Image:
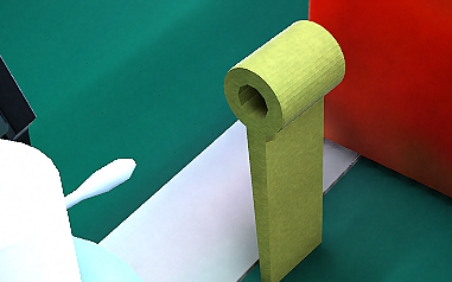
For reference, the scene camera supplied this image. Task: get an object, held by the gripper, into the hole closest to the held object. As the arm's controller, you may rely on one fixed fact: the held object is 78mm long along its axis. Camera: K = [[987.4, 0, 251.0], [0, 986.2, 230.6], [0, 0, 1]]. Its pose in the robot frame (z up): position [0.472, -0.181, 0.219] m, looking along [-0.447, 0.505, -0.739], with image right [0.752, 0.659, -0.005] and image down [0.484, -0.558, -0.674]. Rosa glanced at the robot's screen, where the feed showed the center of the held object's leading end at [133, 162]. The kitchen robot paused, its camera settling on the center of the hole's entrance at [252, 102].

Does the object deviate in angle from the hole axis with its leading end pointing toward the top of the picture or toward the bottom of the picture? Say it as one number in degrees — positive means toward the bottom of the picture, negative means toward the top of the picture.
5

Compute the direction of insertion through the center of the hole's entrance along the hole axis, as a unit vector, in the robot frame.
[-0.01, 1.00, 0.00]

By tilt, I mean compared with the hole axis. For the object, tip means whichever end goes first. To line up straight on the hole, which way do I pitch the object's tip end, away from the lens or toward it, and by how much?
Away from the lens, 3°

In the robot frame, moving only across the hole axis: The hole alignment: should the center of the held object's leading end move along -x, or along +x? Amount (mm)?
6.7 mm +x

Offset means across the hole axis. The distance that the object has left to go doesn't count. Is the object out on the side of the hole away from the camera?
Yes

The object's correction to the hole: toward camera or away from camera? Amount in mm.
Toward camera, 4.0 mm.

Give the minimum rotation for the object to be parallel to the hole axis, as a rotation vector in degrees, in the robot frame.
[1, 0, 6]
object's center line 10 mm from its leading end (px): [97, 184]
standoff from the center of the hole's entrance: 33.3 mm
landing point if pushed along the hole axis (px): [231, 90]
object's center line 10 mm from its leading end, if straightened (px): [100, 187]
